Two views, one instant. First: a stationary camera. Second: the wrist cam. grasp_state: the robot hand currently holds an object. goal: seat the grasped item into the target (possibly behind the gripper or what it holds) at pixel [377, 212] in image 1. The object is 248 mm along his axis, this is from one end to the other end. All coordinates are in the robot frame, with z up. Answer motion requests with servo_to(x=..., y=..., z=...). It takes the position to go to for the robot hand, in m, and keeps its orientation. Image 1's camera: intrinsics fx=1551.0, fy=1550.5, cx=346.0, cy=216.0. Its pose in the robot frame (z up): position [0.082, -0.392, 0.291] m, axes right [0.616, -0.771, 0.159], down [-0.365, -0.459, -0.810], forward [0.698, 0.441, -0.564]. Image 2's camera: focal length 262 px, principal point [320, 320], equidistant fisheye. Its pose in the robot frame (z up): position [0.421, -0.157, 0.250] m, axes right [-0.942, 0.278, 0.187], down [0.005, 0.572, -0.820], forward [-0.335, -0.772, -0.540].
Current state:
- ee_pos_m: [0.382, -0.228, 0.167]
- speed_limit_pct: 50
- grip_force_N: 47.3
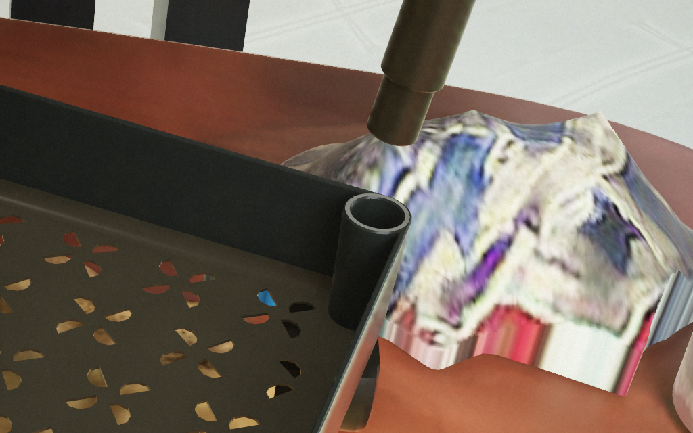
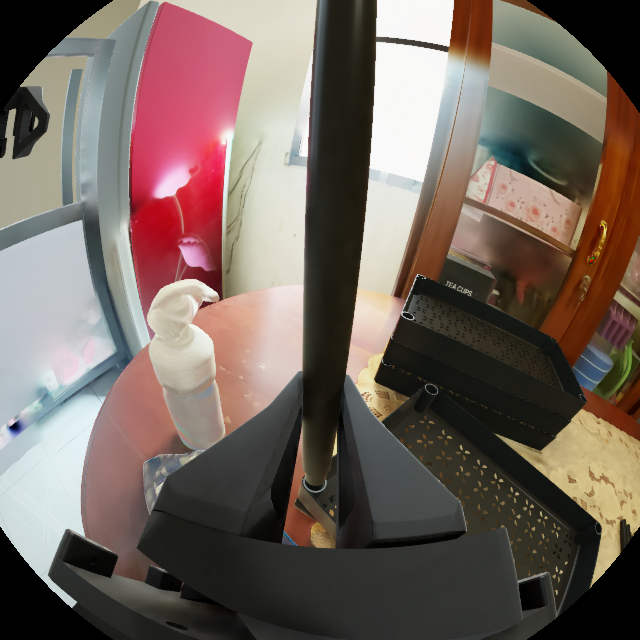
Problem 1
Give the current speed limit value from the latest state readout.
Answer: 50%
